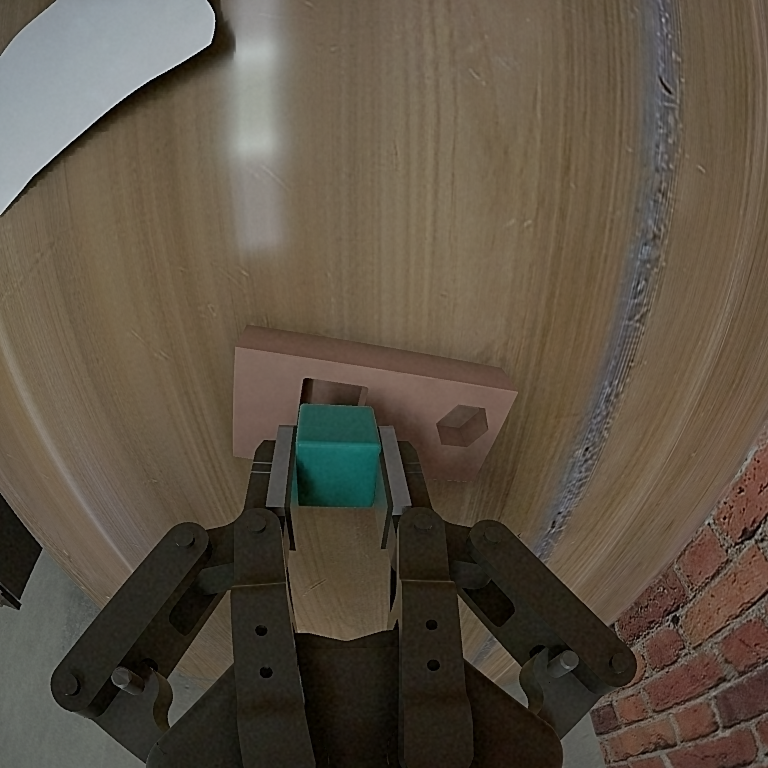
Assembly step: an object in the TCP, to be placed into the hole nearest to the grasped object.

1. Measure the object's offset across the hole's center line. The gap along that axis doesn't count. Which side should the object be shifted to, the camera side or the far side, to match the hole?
The far side, 5 mm.

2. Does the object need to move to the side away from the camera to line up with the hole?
Yes

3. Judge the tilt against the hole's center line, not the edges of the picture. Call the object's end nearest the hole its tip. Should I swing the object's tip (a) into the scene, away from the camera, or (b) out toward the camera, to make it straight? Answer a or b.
b

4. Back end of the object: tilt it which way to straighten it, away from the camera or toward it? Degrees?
Away from the camera, 6.6°

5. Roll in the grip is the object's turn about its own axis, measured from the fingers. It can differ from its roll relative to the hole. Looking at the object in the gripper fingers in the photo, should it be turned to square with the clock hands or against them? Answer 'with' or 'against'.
against

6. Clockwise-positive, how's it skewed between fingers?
+2.1°

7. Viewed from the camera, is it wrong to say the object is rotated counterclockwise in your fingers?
Yes

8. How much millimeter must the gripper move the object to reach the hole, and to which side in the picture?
2 mm to the left

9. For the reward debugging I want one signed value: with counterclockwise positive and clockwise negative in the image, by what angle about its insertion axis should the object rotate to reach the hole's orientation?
-6.2°

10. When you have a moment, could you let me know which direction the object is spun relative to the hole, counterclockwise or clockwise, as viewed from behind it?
Counterclockwise

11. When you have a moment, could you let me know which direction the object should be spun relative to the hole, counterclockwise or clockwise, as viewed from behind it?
Clockwise
